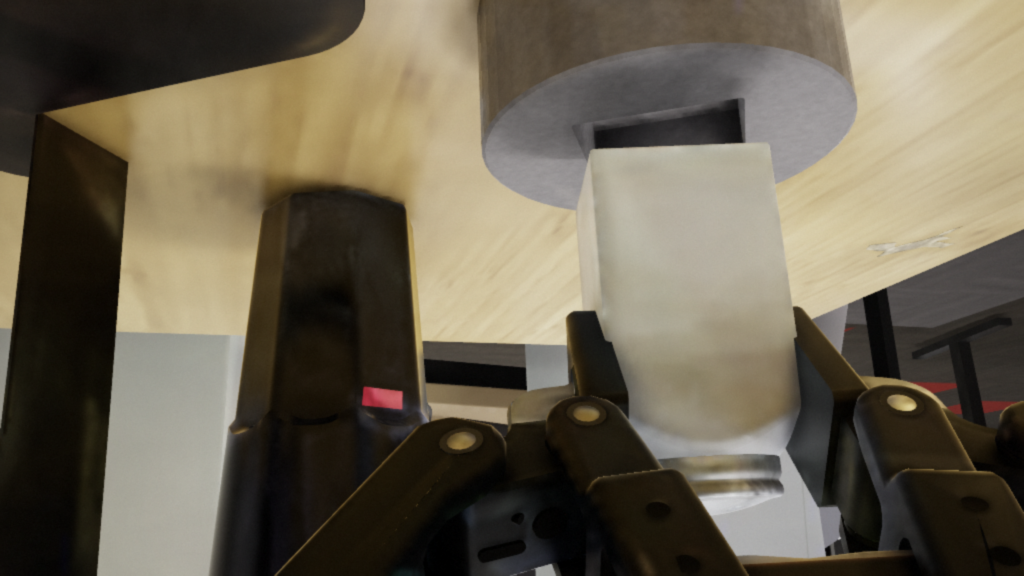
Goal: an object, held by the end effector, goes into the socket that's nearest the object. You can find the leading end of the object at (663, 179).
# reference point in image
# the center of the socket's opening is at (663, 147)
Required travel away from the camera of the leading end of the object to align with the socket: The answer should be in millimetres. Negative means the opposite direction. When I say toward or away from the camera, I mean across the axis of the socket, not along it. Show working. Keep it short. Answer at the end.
Leading end at (663, 179), socket at (663, 147)
Gap along the axis ≈ 12.6 mm
Pushed straight in, it lands at (658, 124)
Its miss has a component of 23.1 px toward the camera
Scale that way ≈ 2.02 px/mm
Offset = 23.1 / 2.02 = 11.4 mm
So: +11.4
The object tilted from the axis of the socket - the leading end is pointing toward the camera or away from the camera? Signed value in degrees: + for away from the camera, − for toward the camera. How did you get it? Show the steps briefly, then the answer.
Leading end at (663, 179)
50 mm back along its center line: (689, 419)
If it were straight, that would be at (688, 418)
The difference has a component of 0.5 px away from the camera
At about 0.69 px/mm, that's 0.5 / 0.69 = 0.7 mm
Its tail end leans asin(0.7 / 50) = 1° that way, so its leading end points toward the camera
So: -1
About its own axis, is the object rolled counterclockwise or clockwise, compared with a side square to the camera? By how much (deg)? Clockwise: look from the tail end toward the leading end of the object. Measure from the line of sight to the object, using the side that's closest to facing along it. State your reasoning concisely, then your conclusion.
Across its leading end, its midline runs from (581, 182) to (745, 175)
Square to the camera, that would run from (582, 189) to (748, 168)
So it's rolled about 13° clockwise
So: Clockwise, 13°
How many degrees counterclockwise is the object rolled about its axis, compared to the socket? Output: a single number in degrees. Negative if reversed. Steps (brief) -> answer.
Across its leading end, its midline runs from (581, 182) to (745, 175)
Matched to the socket, that would run from (582, 190) to (749, 166)
So it's rolled about 16° clockwise
So: -16
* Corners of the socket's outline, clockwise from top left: (570, 125), (744, 97), (746, 166), (598, 187)
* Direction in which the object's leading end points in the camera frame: [-0.05, -0.96, 0.27]
